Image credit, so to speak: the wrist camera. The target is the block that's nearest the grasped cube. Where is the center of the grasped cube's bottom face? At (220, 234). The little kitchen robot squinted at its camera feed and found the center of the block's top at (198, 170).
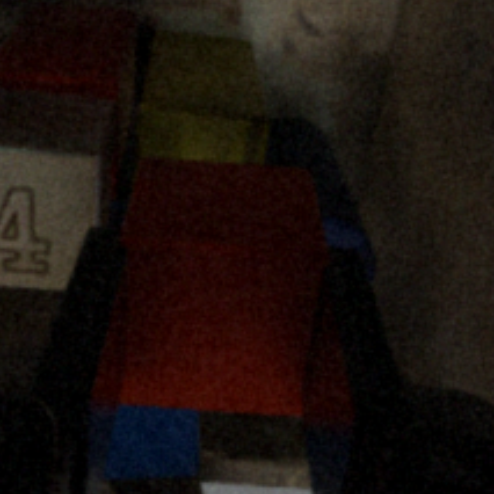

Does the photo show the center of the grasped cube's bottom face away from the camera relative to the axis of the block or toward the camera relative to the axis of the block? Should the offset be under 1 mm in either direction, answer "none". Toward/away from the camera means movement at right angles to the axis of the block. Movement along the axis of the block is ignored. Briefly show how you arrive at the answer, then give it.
Leading end at (220, 234), block at (198, 170)
Gap along the axis ≈ 34.7 mm
Pushed straight on, it lands at (216, 148)
Its miss has a component of 22.0 px toward the camera
Scale that way ≈ 4.12 px/mm
Offset = 22.0 / 4.12 = 5.3 mm
Final answer: Toward
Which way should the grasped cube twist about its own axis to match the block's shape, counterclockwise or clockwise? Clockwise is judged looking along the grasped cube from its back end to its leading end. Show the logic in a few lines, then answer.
Across its leading end, its midline runs from (138, 228) to (302, 240)
Matched to the block, that would run from (138, 224) to (302, 244)
So it's rolled about 3° counterclockwise
Final answer: Clockwise
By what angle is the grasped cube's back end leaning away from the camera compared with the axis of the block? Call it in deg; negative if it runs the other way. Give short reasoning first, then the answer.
If it were straight, the grasped cube would be seen about 32° from end-on
It's seen about 31° from end-on
Its back end leans 32 - 31 = 1° toward the camera, so its leading end points away from the camera
Final answer: -1
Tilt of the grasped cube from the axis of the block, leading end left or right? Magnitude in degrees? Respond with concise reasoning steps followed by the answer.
Leading end at (220, 234)
20 mm back along its center line: (217, 304)
If it were straight, that would be at (224, 306)
The difference has a component of 7.1 px left
At about 6.72 px/mm, that's 7.1 / 6.72 = 1.1 mm
Its back end leans asin(1.1 / 20) = 3° that way, so its leading end points right
Final answer: Right, 3 deg
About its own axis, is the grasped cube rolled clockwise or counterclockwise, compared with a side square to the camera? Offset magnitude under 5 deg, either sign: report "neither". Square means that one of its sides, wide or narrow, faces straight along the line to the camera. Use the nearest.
neither
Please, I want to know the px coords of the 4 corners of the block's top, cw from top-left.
(139, 104), (271, 118), (252, 231), (128, 220)
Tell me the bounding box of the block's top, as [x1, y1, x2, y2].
[128, 104, 271, 231]
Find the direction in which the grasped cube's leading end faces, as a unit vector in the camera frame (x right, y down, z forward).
[0.01, -0.39, 0.92]
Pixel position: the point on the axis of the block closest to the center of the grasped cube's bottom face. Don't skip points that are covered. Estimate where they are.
(198, 261)
